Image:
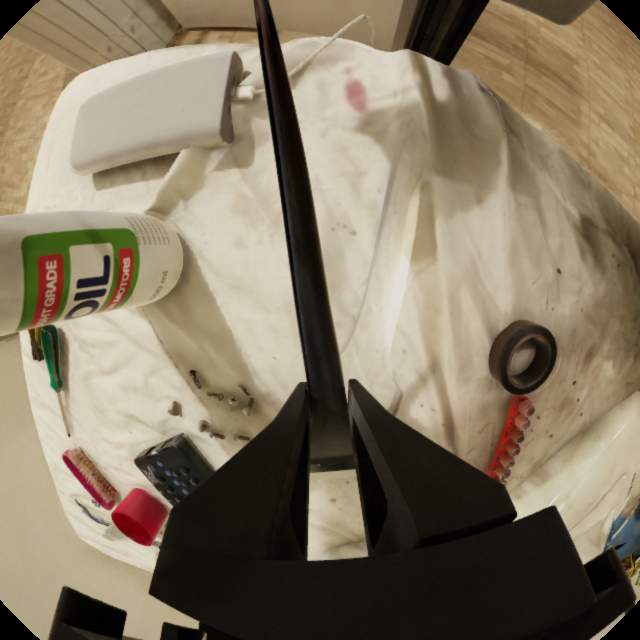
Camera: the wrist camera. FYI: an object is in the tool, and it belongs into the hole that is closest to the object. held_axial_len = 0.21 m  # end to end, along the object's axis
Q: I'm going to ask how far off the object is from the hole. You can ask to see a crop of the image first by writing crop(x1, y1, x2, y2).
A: crop(170, 260, 400, 490)
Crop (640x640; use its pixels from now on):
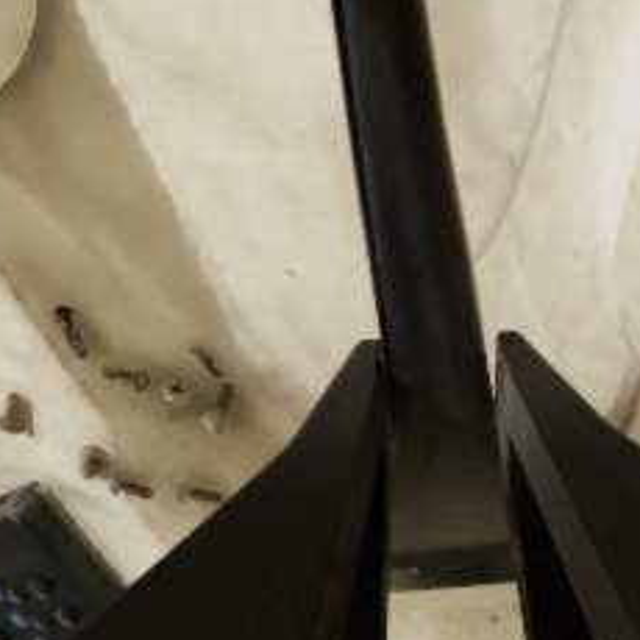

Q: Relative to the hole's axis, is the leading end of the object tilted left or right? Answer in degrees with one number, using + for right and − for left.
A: -4

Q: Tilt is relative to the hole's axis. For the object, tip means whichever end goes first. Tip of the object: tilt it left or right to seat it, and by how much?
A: Right by 4°
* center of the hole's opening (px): (504, 555)
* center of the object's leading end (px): (473, 561)
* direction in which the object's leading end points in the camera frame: [0.11, 0.68, 0.72]
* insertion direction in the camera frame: [0.18, 0.67, 0.72]
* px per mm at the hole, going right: 4.2
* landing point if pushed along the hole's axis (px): (473, 563)
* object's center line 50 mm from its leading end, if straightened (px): (439, 494)
